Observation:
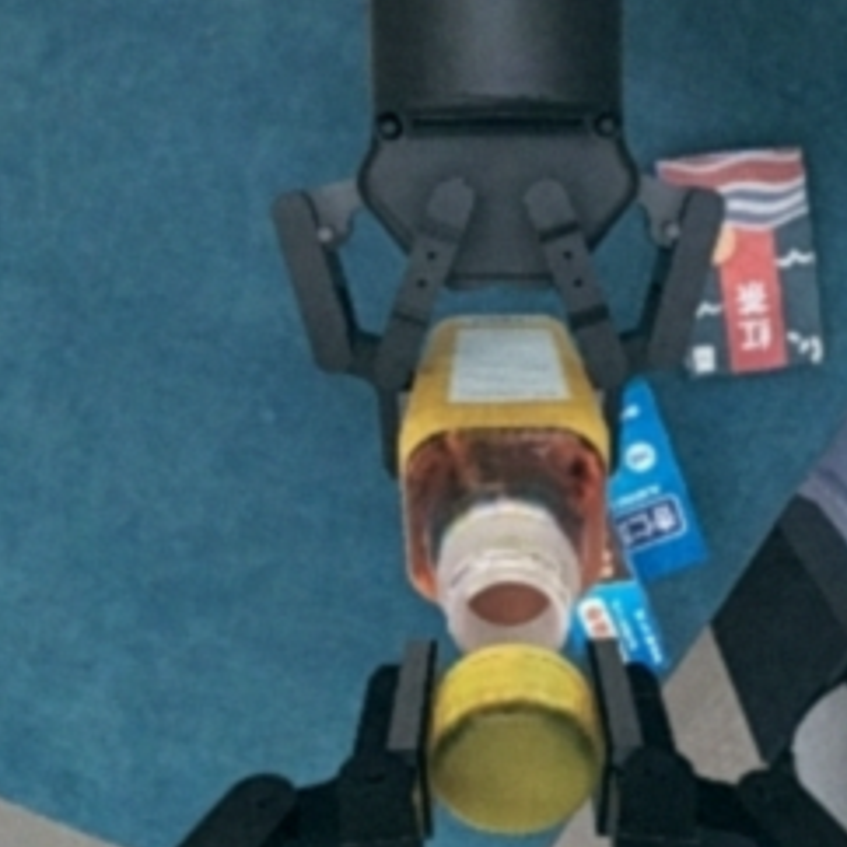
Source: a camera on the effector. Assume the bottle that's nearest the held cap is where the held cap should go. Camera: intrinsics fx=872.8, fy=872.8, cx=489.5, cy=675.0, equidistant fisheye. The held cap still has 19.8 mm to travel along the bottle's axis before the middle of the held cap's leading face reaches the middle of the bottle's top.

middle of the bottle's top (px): (510, 626)
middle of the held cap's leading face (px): (513, 707)
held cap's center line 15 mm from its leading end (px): (514, 756)
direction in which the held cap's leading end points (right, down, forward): [0.00, -0.57, 0.82]
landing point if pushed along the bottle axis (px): (511, 652)
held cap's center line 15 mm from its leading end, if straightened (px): (514, 755)
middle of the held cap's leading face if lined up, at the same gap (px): (511, 679)
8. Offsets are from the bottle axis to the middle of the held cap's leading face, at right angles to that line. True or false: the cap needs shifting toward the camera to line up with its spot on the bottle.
True
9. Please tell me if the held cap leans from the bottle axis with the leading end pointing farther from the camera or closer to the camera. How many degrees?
1° closer
